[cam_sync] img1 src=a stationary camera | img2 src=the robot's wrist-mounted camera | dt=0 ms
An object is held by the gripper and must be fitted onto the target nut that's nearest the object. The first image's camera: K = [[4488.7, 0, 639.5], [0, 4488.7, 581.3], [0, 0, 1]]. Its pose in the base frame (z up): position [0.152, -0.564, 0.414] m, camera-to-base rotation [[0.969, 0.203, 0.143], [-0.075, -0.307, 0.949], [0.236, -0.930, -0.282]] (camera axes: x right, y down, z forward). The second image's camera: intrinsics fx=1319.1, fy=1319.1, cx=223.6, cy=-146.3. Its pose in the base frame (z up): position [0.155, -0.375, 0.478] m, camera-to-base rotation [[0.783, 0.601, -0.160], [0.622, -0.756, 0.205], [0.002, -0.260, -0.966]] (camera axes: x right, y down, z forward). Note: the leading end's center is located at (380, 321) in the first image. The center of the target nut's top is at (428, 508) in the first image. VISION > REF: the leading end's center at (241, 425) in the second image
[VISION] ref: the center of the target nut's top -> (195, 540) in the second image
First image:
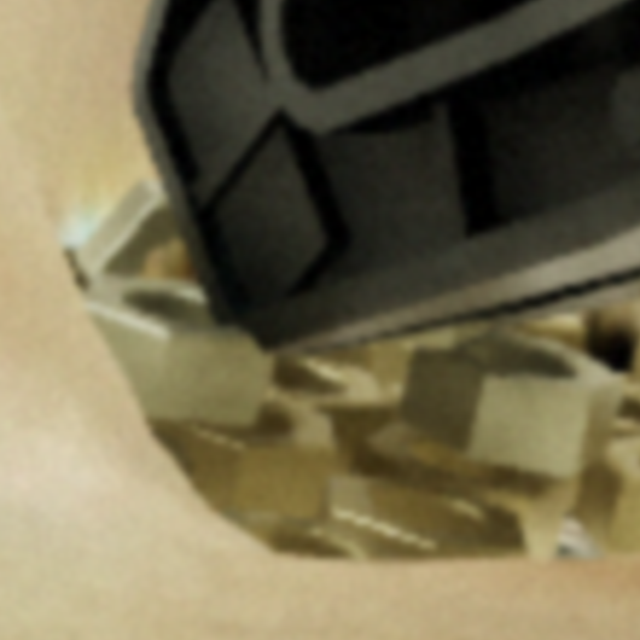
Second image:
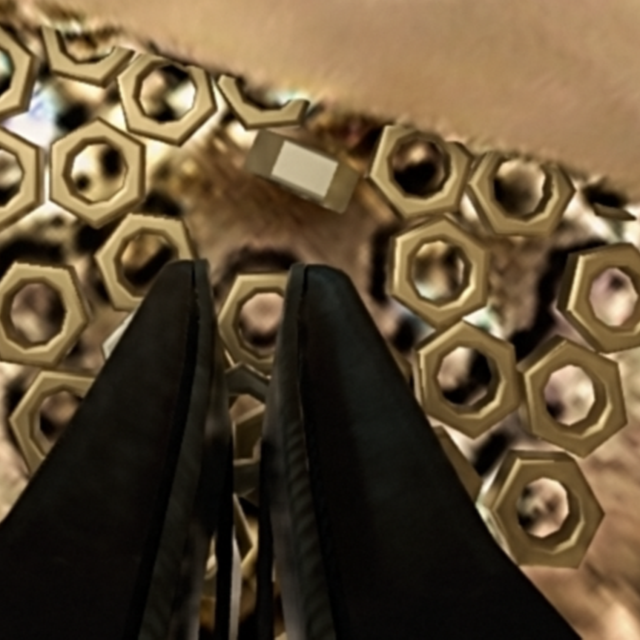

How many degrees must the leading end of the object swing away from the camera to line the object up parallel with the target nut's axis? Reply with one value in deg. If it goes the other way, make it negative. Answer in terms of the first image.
1.7
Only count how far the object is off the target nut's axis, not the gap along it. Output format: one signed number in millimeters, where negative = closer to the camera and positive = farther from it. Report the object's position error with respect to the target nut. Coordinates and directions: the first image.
9.0
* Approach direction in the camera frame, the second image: [0.00, 0.26, 0.97]
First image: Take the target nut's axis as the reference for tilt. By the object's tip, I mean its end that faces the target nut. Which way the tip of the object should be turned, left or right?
It should be turned to the left.
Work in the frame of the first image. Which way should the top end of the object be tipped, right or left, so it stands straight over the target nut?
It should be tipped right.
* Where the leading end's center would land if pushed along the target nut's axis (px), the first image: (355, 429)
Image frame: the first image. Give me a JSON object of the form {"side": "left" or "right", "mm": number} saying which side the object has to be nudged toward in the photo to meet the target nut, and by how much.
{"side": "right", "mm": 3.6}
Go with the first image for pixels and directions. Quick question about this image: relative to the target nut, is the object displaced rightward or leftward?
It's displaced leftward.
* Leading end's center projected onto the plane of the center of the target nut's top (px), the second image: (240, 415)
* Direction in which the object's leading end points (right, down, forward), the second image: [0.02, 0.32, 0.95]
